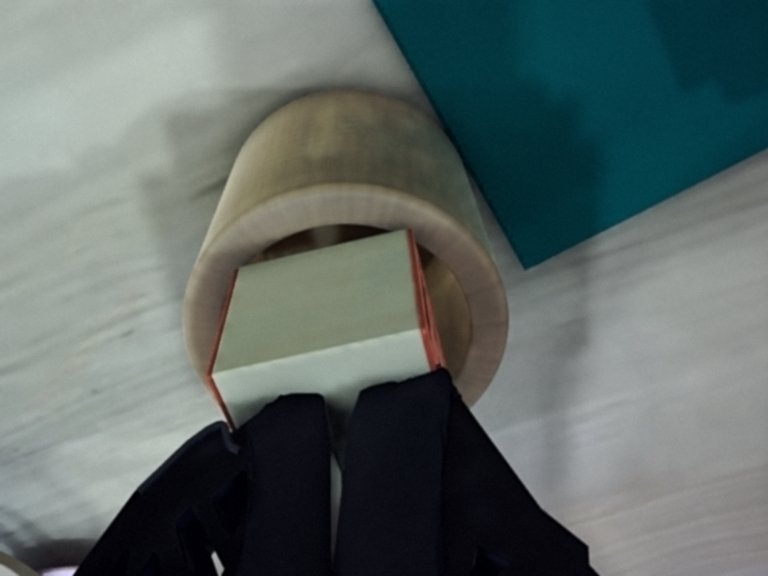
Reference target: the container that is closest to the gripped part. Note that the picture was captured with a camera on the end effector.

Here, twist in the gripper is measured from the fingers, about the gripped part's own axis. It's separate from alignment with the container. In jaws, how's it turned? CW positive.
-7.7°

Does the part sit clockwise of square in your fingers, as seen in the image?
No

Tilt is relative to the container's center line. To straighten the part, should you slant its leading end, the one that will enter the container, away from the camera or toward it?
away

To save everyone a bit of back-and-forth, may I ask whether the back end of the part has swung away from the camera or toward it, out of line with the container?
Away

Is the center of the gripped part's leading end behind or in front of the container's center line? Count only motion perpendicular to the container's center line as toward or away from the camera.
In front

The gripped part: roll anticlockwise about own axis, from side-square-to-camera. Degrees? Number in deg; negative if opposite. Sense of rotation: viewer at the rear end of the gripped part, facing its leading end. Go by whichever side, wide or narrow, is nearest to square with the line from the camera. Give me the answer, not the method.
16.0

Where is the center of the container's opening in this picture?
(347, 337)

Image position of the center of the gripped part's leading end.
(345, 317)

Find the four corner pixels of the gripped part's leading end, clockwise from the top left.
(234, 267), (411, 226), (445, 363), (287, 397)

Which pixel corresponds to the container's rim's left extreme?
(221, 335)

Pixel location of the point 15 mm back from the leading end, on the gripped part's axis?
(344, 371)

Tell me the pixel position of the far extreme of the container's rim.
(345, 433)

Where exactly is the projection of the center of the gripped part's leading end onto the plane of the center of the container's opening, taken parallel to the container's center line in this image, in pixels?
(345, 314)
